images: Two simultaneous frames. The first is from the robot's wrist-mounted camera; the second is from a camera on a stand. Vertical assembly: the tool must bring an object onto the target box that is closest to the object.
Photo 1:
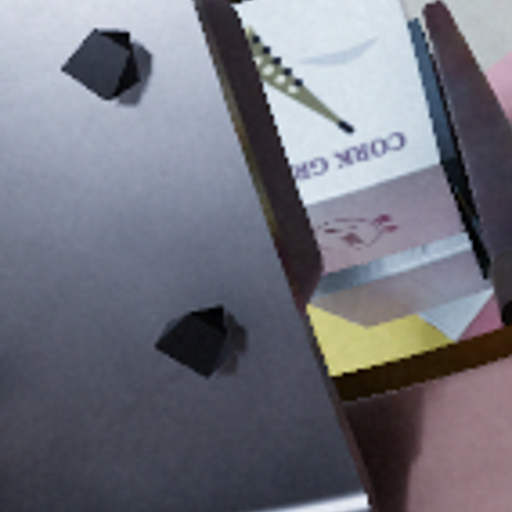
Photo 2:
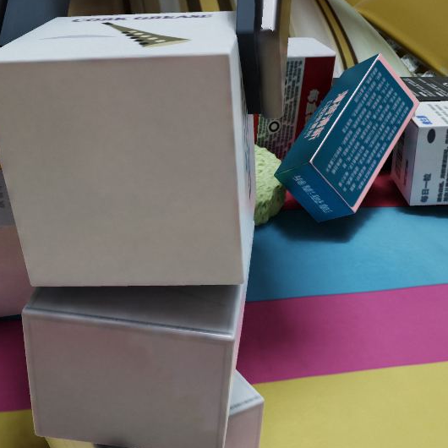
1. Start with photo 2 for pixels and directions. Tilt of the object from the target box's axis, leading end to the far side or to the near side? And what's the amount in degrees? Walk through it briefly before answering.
If it were straight, the object would be seen about 59° from end-on
It's seen about 63° from end-on
Its rear end leans 63 - 59 = 4° to the far side, so its leading end points to the near side
So: Near side, 4°

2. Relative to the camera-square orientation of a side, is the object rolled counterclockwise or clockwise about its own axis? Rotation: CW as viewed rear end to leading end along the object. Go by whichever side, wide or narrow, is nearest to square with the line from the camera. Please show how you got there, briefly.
Across its leading end, its midline runs from (62, 237) to (251, 234)
Square to the camera, that would run from (57, 248) to (250, 224)
So it's rolled about 14° clockwise
So: Clockwise

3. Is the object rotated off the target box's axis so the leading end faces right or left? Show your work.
Leading end at (155, 236)
30 mm back along its center line: (135, 89)
If it were straight, that would be at (157, 92)
The difference has a component of 22.5 px left
At about 5.61 px/mm, that's 22.5 / 5.61 = 4.0 mm
Its rear end leans asin(4.0 / 30) = 8° that way, so its leading end points right
So: Right

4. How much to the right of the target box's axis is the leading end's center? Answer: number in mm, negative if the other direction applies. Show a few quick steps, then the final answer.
Leading end at (155, 236), target box at (152, 258)
Gap along the axis ≈ 5.2 mm
Pushed straight on, it lands at (155, 257)
Its miss has a component of 2.7 px right
Scale that way ≈ 4.85 px/mm
Offset = 2.7 / 4.85 = 0.6 mm
So: 0.6
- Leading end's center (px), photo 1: (358, 167)
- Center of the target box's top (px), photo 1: (369, 172)
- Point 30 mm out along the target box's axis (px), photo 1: (304, 118)
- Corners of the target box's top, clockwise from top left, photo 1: (266, 112), (435, 44), (493, 239), (298, 303)
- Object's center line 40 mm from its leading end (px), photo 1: (296, 84)
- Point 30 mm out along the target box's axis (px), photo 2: (154, 120)
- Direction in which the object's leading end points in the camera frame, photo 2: [0.05, 0.86, 0.51]
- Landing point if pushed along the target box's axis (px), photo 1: (368, 175)
